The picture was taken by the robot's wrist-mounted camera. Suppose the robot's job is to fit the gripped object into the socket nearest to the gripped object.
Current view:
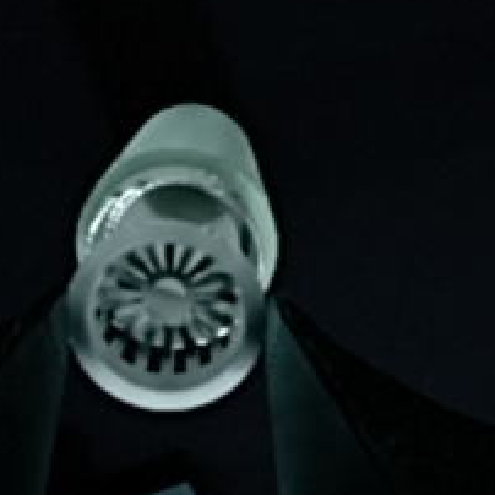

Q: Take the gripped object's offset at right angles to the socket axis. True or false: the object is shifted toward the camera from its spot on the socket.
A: True
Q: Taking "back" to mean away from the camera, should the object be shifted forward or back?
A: back
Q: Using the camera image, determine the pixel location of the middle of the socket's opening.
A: (172, 265)
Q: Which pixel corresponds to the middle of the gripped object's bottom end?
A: (168, 293)
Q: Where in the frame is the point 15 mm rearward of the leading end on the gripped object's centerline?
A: (166, 316)
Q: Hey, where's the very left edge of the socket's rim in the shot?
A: (88, 249)
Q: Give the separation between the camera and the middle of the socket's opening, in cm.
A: 20.4 cm
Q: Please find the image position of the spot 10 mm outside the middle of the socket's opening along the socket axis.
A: (170, 276)
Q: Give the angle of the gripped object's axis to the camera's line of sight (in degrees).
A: 19 degrees
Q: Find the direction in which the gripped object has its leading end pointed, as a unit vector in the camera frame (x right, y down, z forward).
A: [0.00, -0.23, 0.97]
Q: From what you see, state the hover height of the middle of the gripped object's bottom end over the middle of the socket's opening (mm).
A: 35.9 mm
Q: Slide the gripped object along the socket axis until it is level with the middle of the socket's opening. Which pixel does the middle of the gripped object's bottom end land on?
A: (176, 249)
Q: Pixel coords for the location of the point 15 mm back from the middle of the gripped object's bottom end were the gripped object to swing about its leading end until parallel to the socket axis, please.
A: (164, 317)
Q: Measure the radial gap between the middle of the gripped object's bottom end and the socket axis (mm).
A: 4.8 mm
